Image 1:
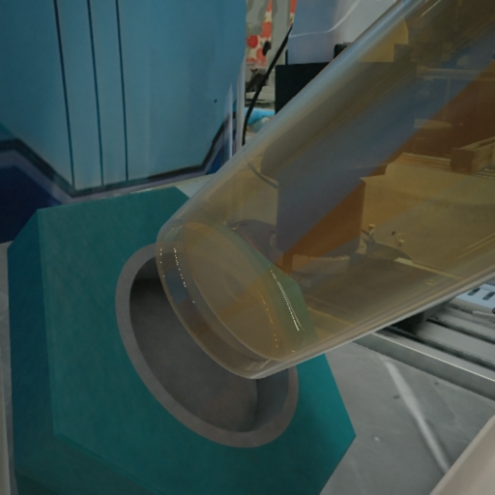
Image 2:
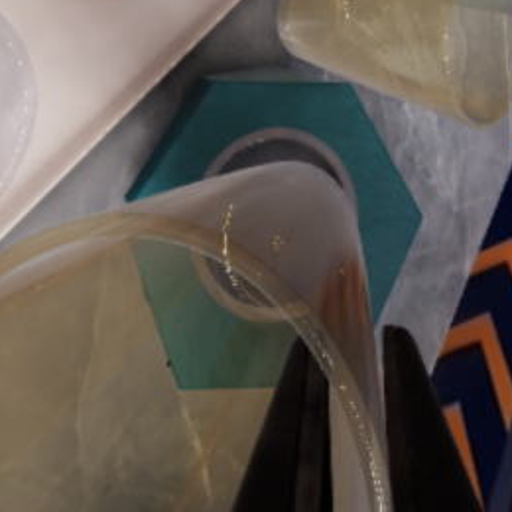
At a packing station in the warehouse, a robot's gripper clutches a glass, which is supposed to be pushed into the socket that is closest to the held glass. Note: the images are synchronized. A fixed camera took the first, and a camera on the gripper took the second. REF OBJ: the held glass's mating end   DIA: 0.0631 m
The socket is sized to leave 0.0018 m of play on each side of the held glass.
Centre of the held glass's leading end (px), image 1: (219, 296)
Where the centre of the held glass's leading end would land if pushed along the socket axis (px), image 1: (201, 311)
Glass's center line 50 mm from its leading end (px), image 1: (346, 212)
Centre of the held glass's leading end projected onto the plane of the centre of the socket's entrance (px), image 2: (290, 231)
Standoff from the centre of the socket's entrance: 10 mm
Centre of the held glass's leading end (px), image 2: (289, 235)
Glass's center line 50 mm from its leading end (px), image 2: (259, 285)
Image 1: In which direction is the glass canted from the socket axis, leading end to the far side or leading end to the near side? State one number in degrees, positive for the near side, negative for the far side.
9
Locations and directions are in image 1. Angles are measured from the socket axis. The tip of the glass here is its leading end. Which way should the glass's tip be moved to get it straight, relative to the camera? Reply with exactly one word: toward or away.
away
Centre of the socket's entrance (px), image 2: (274, 217)
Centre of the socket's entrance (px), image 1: (215, 334)
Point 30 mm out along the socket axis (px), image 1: (277, 286)
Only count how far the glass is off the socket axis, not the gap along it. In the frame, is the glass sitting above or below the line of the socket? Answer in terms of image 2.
Below
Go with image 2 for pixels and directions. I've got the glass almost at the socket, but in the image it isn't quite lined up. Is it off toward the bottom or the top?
bottom
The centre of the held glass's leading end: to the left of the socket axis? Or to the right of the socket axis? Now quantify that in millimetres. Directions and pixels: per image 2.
Right, 7 mm
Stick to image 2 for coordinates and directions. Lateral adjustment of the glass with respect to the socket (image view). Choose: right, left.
Left
